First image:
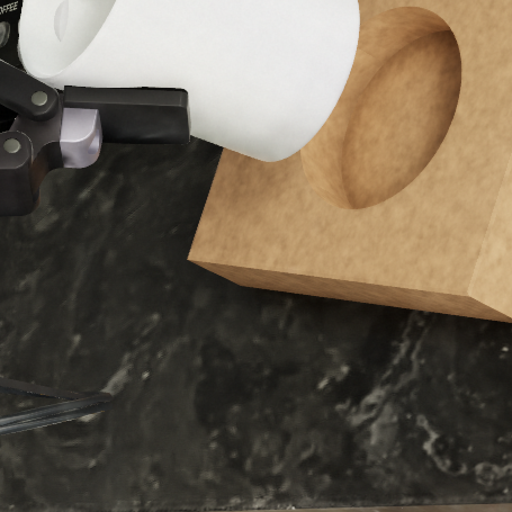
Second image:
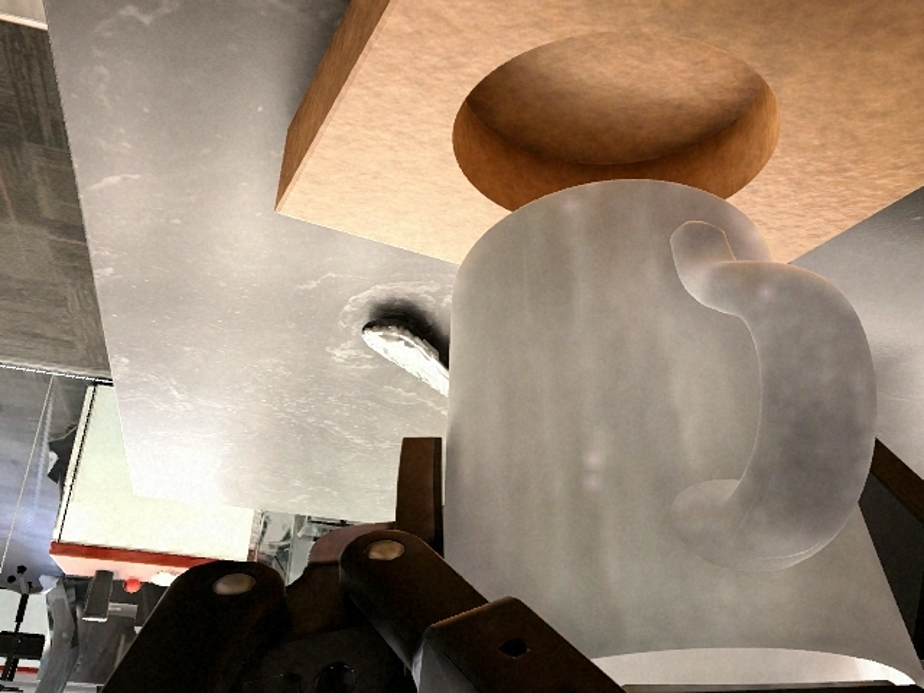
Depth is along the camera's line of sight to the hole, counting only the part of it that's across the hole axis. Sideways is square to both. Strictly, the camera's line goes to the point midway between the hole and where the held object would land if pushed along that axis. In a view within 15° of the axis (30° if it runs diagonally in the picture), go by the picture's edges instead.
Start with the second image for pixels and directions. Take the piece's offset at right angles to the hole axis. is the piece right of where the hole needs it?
no

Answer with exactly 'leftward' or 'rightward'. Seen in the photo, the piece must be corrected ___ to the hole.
rightward

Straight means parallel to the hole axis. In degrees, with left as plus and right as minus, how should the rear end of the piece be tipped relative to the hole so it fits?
+6°

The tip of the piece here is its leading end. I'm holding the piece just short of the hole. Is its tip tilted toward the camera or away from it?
Away from the camera.
